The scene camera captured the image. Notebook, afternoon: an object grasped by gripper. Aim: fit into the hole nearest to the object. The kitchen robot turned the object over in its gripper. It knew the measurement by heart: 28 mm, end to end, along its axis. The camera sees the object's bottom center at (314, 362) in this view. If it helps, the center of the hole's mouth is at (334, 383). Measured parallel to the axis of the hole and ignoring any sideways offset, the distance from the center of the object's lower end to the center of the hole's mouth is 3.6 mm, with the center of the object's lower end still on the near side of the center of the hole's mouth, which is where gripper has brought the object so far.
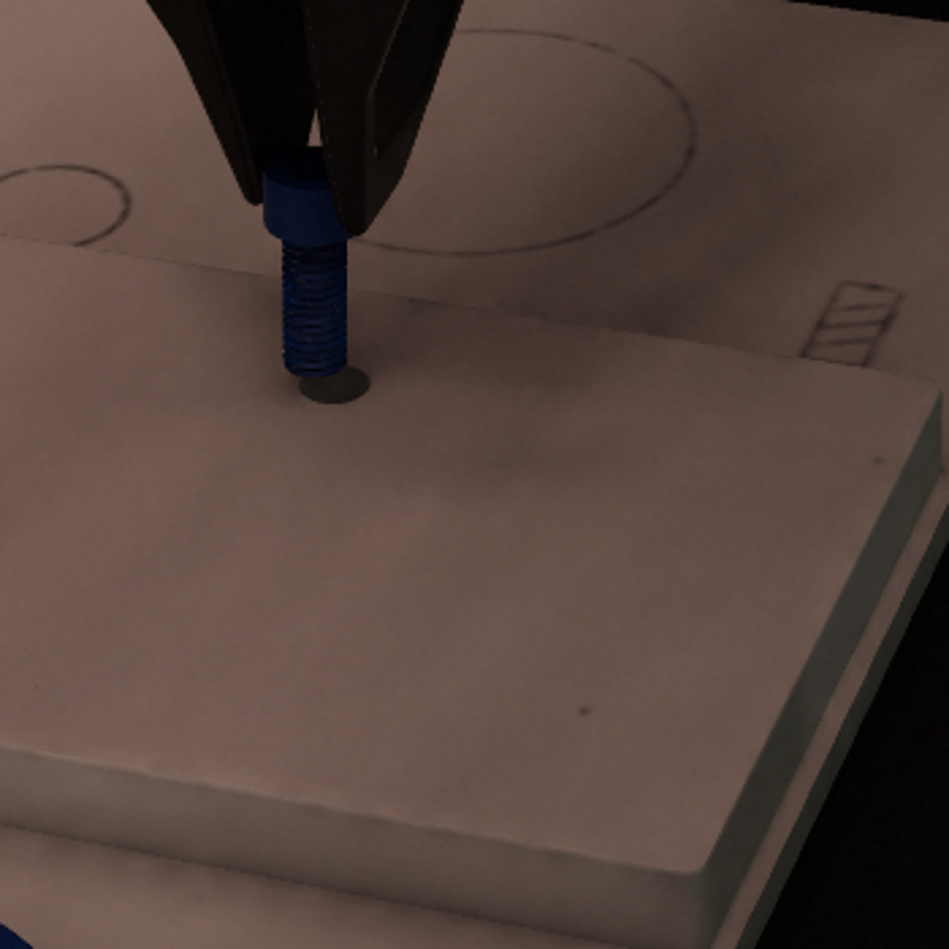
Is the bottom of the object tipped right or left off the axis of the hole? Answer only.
left

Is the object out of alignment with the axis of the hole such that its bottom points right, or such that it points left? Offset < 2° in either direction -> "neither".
left

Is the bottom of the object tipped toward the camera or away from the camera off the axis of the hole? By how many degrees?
3.8° toward

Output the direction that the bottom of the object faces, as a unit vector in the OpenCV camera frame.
[0.01, 0.88, 0.48]

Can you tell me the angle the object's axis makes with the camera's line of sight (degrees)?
60.8

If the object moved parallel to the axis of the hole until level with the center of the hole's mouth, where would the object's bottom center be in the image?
(316, 385)
